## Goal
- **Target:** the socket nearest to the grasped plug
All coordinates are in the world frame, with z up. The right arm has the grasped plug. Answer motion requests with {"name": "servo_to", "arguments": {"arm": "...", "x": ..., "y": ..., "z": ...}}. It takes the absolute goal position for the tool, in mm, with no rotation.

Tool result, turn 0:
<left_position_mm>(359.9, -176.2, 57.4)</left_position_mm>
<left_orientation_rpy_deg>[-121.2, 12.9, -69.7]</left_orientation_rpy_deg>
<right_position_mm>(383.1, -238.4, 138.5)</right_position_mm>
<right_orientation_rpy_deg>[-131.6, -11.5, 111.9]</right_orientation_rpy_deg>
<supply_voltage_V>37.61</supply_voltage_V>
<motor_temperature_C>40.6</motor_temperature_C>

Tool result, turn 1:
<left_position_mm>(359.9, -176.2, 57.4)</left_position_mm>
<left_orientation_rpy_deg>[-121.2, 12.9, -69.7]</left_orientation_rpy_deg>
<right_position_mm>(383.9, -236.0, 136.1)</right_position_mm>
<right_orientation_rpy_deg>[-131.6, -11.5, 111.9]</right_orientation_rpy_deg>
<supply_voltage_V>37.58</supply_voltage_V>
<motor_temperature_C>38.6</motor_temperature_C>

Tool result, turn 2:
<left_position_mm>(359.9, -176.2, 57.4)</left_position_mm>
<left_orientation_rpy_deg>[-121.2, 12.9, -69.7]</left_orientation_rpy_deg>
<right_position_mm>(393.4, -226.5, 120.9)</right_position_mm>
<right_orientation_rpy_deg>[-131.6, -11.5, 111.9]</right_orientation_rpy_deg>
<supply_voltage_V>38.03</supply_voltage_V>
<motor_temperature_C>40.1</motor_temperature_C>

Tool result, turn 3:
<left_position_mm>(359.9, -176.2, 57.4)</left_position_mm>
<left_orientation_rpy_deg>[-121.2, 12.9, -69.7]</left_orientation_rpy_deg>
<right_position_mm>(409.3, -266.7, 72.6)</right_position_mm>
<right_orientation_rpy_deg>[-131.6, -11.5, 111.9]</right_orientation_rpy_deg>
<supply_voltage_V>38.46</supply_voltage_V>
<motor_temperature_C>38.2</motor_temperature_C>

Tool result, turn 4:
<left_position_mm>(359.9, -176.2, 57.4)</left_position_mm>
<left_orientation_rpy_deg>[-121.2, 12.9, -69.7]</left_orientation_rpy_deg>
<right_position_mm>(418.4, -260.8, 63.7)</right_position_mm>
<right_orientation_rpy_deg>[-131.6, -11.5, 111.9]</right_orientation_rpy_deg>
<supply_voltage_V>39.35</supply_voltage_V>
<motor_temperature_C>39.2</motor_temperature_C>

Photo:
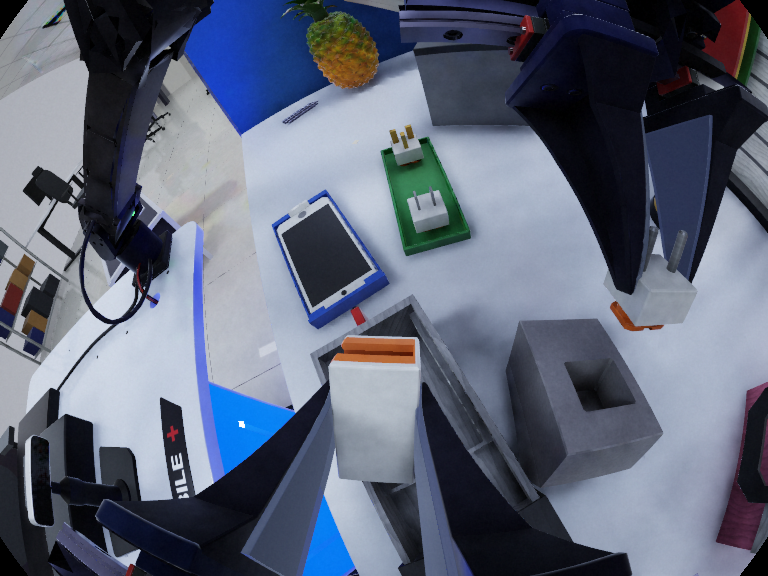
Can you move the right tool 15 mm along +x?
{"name": "servo_to", "arguments": {"arm": "right", "x": 433.4, "y": -260.8, "z": 63.7}}

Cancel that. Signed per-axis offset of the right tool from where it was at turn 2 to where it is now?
(25.0, -34.3, -57.2)
